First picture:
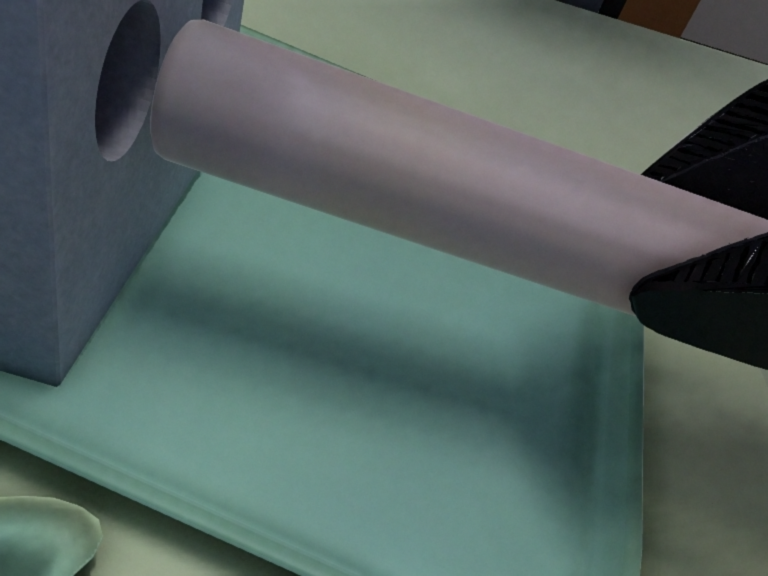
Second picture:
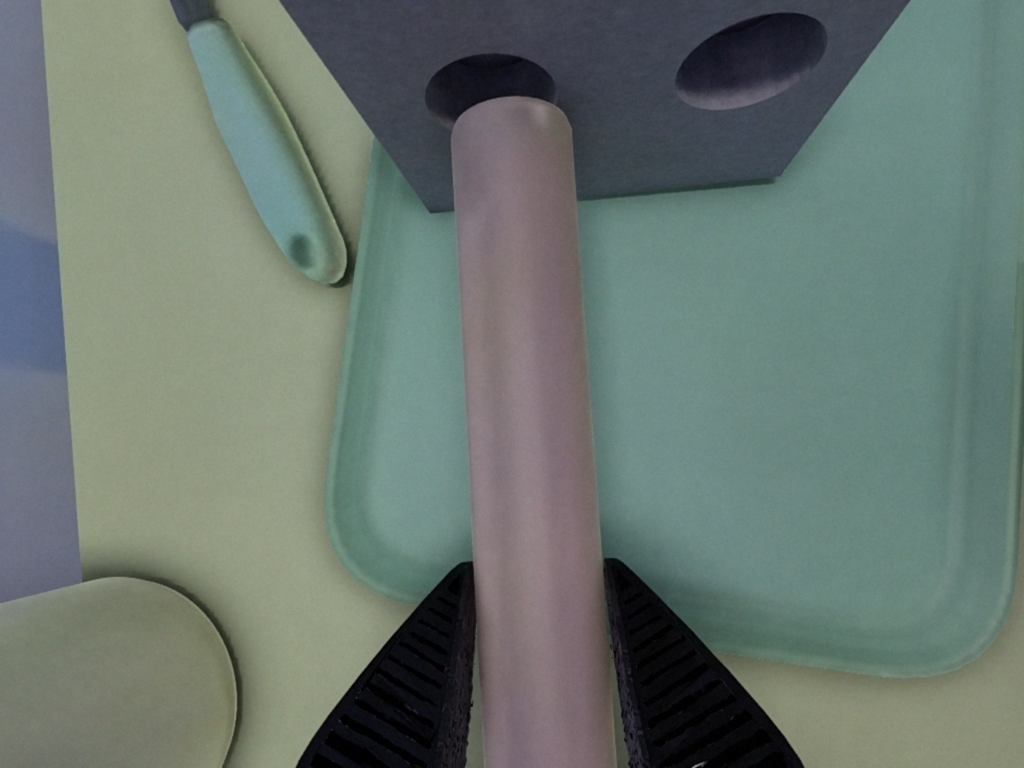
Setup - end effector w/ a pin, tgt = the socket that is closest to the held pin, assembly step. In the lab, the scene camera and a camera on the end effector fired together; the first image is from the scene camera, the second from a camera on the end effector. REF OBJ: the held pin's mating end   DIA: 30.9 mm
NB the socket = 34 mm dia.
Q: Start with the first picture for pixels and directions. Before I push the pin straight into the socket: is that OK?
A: Not yet. Move the pin 1.9 mm toward the bottom of the picture and 4.1 mm to the near side. Then guide it straight in.
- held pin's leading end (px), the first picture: (172, 87)
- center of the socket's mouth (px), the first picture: (130, 83)
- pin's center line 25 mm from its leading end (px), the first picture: (284, 125)
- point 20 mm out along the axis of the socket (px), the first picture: (222, 113)
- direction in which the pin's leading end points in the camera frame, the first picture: [-0.95, -0.31, -0.09]
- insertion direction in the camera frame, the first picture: [-0.95, -0.29, -0.07]
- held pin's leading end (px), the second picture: (510, 128)
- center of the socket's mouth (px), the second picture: (491, 101)
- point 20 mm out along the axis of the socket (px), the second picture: (495, 177)
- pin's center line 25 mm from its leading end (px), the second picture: (516, 225)
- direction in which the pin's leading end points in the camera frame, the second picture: [-0.06, -1.00, 0.08]
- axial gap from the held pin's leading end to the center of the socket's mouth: 7.5 mm
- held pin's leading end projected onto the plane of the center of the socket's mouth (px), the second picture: (509, 100)
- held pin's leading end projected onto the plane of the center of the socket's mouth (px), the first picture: (138, 76)
